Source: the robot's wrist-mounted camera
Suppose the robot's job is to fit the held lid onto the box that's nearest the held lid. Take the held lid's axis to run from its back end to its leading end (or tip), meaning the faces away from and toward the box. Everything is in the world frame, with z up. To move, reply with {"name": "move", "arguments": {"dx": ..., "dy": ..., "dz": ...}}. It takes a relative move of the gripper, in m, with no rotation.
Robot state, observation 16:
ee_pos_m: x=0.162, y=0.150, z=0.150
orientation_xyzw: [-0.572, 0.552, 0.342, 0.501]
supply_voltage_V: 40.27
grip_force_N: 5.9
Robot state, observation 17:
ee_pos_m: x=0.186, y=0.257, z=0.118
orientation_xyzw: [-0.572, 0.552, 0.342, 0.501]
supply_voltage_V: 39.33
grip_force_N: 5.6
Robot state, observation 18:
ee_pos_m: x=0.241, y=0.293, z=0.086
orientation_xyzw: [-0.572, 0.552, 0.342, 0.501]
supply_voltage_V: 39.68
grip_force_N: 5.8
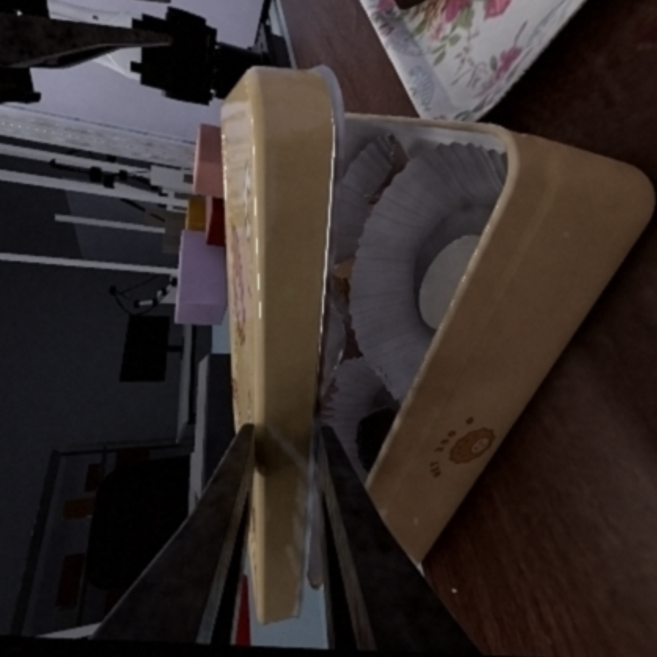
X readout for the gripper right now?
0.241 m

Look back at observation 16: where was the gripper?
x=0.162, y=0.150, z=0.150
